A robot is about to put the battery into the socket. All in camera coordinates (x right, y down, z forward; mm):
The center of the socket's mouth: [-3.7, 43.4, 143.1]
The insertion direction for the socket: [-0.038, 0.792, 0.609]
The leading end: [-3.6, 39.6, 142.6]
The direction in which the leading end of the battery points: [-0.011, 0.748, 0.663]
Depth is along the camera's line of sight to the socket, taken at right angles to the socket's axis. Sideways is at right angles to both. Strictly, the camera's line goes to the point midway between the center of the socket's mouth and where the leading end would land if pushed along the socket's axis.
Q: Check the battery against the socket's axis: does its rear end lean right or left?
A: left
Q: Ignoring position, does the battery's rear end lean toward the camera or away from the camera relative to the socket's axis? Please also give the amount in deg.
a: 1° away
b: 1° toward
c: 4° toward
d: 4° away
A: c
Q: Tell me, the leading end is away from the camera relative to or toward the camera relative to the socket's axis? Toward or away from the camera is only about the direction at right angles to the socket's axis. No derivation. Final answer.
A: away
